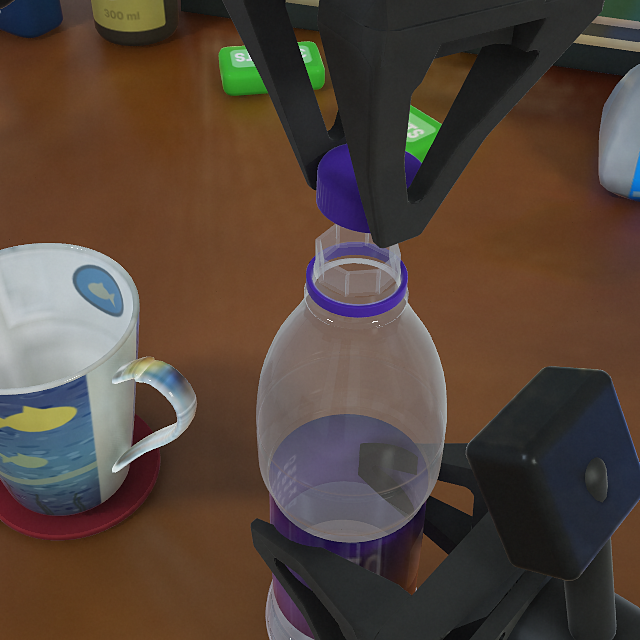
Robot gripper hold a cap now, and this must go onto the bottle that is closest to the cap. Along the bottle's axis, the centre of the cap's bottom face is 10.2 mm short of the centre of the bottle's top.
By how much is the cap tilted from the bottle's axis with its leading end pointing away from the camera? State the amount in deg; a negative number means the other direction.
-3

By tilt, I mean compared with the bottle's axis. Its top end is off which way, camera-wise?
Away from the camera.

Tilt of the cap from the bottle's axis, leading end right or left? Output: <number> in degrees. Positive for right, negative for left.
-4

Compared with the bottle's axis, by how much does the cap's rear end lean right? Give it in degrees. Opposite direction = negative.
4

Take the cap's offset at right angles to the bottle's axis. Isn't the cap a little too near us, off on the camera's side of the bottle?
No

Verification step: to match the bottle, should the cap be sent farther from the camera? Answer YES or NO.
NO
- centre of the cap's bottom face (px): (369, 203)
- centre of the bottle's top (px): (358, 246)
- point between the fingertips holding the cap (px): (362, 211)
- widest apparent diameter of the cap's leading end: 107 px
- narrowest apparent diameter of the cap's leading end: 59 px
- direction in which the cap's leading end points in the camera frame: [-0.08, 0.76, 0.65]
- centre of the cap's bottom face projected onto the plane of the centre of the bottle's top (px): (367, 232)
